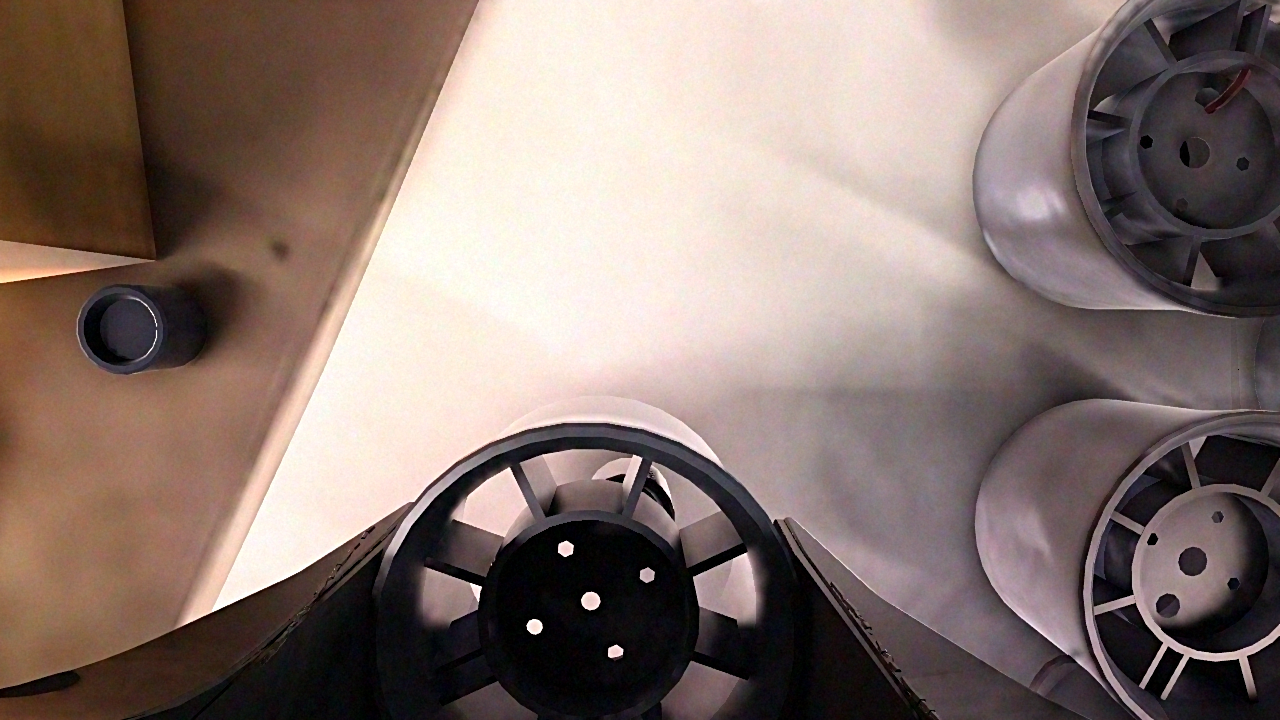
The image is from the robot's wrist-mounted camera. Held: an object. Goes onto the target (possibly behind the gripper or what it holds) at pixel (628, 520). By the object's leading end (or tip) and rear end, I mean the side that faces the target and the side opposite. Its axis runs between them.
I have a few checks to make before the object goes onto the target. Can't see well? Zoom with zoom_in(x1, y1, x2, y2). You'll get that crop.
zoom_in(420, 330, 810, 720)
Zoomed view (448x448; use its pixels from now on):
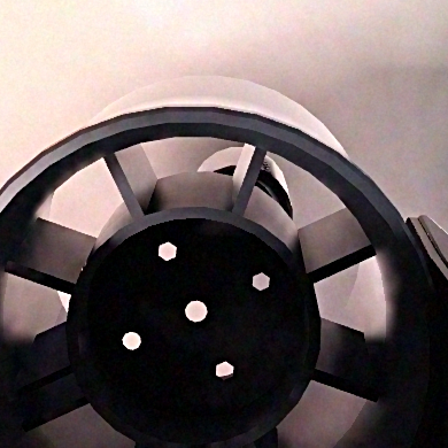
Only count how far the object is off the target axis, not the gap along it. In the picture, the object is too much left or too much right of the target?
Too much left
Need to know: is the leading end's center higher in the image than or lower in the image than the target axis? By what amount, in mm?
lower, 1.2 mm
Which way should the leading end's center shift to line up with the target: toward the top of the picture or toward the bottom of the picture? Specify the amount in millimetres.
up, 1.2 mm
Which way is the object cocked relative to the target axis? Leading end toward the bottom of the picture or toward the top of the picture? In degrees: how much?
up, 1°
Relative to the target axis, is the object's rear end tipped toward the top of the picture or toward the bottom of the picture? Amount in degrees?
down, 1°
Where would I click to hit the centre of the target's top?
[239, 218]
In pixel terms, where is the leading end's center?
[204, 239]
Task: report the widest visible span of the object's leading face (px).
331 px
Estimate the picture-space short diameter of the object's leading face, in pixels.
323 px
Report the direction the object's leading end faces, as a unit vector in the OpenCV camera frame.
[-0.01, -0.08, 1.00]
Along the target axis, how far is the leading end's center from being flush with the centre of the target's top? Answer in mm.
Can't tell exactly from nearly end-on: probably 0 to 18 mm. A look from the side would settle it.
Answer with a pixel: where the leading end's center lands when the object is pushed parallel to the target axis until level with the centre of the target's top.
[206, 226]
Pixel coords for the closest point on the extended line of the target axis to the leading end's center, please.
[240, 231]
